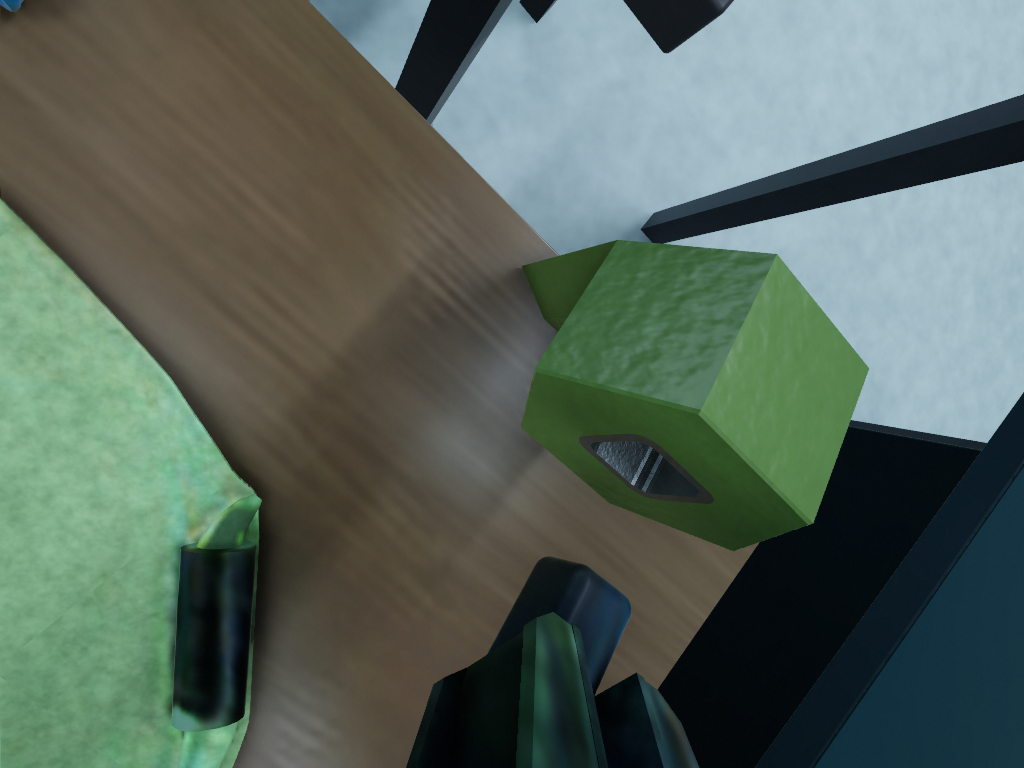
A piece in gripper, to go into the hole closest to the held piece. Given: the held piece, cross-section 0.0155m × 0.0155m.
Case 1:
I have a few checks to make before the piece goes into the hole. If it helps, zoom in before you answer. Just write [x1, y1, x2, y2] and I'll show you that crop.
[470, 360, 780, 670]
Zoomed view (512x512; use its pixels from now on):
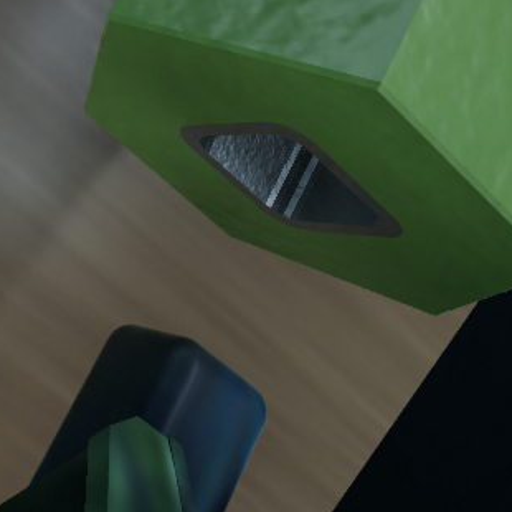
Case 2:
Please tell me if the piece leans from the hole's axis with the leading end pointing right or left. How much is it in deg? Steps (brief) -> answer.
Leading end at [195, 356]
10 mm back along its center line: [154, 438]
If it were straight, that would be at [153, 438]
The difference has a component of 0.9 px right
At about 9.51 px/mm, that's 0.9 / 9.51 = 0.1 mm
Its rear end leans asin(0.1 / 10) = 1° that way, so its leading end points left
Answer: Left, 1 degree
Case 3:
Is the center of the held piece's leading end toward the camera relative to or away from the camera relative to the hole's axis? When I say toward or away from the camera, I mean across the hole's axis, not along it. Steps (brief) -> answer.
Leading end at [195, 356], hole at [286, 180]
Gap along the axis ≈ 26.9 mm
Pushed straight in, it lands at [295, 161]
Its miss has a component of 21.4 px toward the camera
Scale that way ≈ 2.99 px/mm
Offset = 21.4 / 2.99 = 7.2 mm
Answer: Toward
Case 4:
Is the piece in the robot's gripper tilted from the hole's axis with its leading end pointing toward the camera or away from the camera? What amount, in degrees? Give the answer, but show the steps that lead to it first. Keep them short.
If it were straight, the piece would be seen about 79° from end-on
It's seen about 79° from end-on
Its rear end leans 79 - 79 = 0°
Answer: 0 degrees
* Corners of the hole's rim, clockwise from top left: [189, 136], [289, 133], [391, 228], [282, 219]
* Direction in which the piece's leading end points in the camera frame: [0.50, -0.77, 0.40]
